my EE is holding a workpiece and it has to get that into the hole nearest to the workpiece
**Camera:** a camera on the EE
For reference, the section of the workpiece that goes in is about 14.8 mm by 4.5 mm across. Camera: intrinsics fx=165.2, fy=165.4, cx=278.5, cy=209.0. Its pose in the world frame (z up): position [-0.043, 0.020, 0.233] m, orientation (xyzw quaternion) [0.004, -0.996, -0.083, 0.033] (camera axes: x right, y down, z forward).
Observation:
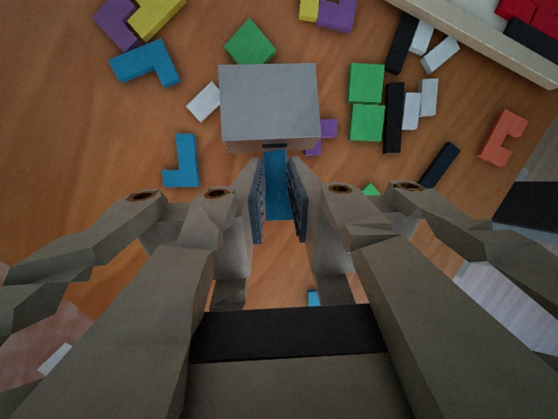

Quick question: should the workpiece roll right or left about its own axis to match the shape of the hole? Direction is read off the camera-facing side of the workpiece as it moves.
Right
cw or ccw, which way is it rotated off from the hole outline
ccw
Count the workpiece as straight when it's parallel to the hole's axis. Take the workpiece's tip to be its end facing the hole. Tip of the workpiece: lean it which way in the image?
Left
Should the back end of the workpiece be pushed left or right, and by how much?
Right, 2°
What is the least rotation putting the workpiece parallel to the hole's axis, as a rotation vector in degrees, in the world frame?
[0, 0, 2]
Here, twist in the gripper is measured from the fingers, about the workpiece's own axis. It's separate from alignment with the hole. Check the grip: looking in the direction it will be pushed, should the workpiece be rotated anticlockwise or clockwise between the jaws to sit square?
It should be rotated clockwise between the jaws.
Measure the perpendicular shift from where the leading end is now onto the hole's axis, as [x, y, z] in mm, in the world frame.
[-0.2, 0.0, -0.2]
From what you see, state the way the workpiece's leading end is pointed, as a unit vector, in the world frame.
[0.04, -0.98, -0.22]
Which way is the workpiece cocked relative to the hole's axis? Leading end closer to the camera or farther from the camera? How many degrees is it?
0°
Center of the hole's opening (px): (274, 145)
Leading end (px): (274, 151)
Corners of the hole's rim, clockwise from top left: (262, 144), (287, 143), (286, 147), (262, 148)
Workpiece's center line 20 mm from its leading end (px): (276, 181)
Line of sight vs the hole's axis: 66°
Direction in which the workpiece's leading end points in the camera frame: [-0.04, -1.00, 0.05]
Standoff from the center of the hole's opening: 3.9 mm
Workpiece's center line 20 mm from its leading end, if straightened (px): (277, 181)
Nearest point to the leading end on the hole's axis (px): (275, 151)
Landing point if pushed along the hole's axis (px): (274, 145)
